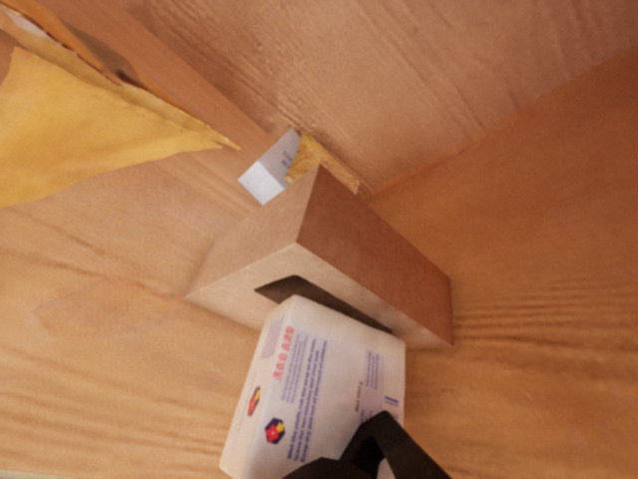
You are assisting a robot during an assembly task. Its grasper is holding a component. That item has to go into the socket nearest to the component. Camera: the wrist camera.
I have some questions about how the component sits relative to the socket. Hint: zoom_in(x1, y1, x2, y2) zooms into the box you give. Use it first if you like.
zoom_in(200, 169, 510, 479)
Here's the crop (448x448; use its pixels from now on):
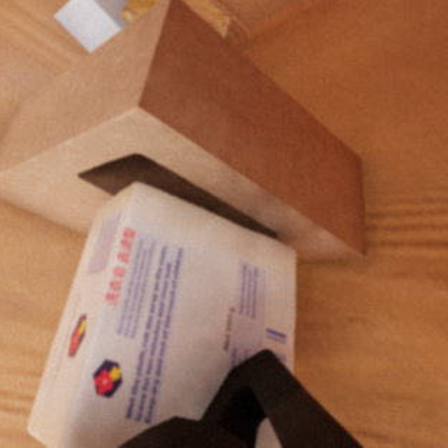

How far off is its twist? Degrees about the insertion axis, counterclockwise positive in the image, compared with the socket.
+13

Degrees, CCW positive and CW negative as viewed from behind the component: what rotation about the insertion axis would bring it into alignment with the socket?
-13°

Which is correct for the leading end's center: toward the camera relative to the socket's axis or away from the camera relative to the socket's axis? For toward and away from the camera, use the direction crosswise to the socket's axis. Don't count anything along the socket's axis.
away

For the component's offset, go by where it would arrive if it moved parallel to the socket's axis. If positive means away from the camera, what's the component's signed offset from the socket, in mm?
+8.0 mm

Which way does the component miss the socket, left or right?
right

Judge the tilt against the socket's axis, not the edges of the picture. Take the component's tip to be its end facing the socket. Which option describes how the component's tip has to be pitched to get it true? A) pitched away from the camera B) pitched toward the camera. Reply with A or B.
B

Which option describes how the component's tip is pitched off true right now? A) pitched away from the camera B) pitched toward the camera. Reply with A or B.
A

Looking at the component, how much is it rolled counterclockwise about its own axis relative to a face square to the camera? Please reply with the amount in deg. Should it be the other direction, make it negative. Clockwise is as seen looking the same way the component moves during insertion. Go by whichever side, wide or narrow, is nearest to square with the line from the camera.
-29

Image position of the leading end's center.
(195, 224)

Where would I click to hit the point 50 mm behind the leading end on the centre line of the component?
(170, 375)

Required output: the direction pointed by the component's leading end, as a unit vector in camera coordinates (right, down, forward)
[0.19, -0.79, 0.58]

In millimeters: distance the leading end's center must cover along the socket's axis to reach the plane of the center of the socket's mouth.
2.9 mm

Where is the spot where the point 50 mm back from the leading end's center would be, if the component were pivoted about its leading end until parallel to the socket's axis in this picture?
(168, 375)

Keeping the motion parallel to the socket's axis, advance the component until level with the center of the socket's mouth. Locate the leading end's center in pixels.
(196, 217)
